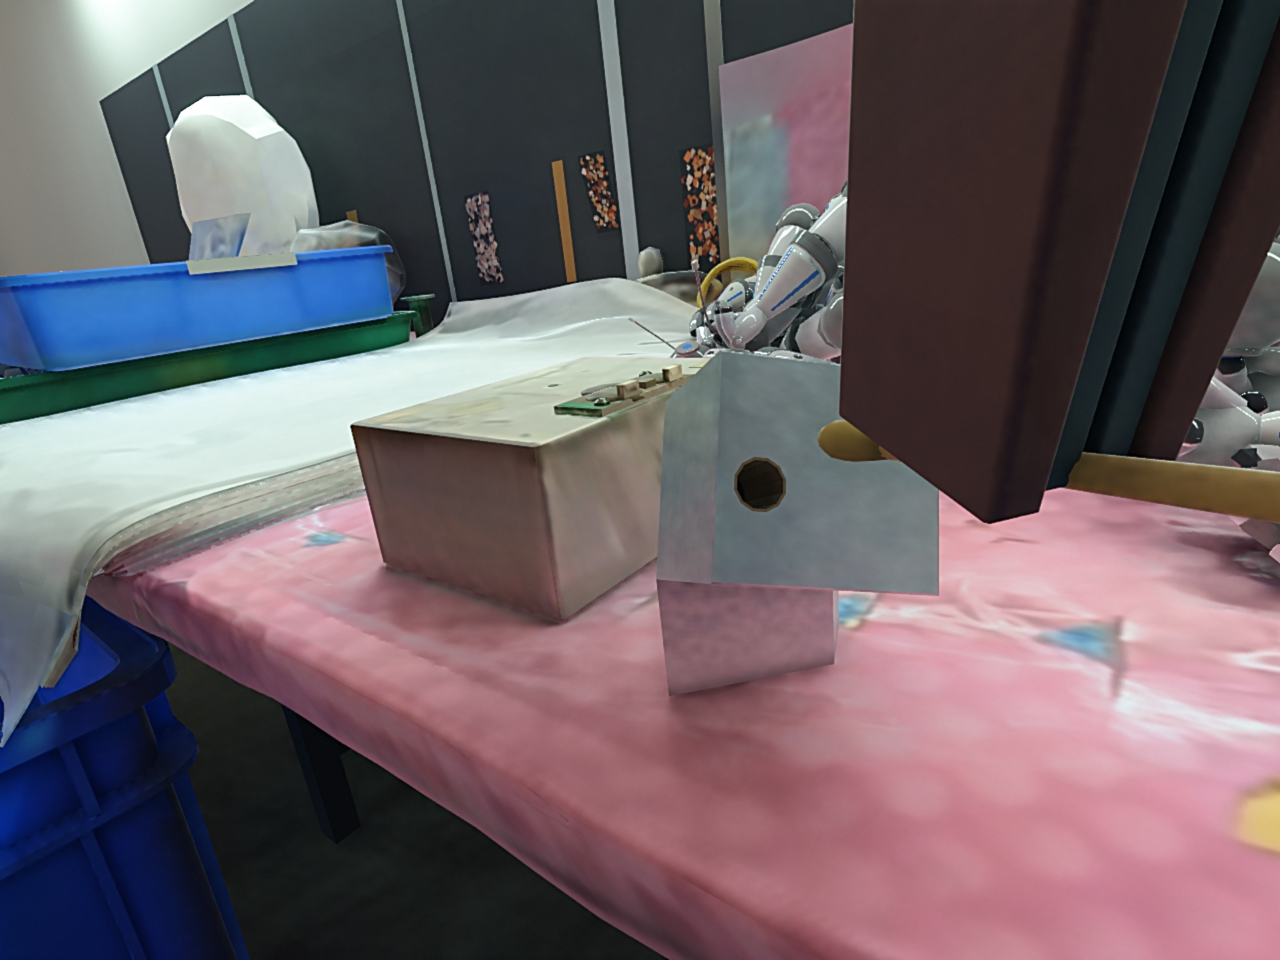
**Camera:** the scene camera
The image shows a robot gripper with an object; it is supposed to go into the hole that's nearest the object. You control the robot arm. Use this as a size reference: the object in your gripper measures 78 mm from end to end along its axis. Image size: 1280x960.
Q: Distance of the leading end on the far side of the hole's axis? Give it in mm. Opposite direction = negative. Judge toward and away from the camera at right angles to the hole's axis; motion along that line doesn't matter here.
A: -4

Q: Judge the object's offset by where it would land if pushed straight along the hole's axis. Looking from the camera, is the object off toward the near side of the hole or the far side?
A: Near side

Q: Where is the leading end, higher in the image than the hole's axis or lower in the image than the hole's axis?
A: Higher

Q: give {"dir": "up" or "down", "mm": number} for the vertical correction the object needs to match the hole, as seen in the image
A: {"dir": "down", "mm": 3}

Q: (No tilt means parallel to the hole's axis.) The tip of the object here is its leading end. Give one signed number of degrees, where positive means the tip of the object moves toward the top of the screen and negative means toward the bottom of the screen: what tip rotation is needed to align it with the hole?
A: -14

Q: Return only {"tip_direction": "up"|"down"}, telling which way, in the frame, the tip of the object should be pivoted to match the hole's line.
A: {"tip_direction": "down"}
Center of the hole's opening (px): (760, 484)
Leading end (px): (825, 437)
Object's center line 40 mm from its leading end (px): (1123, 476)
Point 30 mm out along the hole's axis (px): (846, 458)
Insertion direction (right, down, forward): [-0.20, 0.12, 0.97]
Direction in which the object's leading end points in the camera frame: [-0.25, -0.12, 0.96]
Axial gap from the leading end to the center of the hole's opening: 34 mm
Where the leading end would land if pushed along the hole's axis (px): (733, 473)
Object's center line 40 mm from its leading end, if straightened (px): (1100, 331)
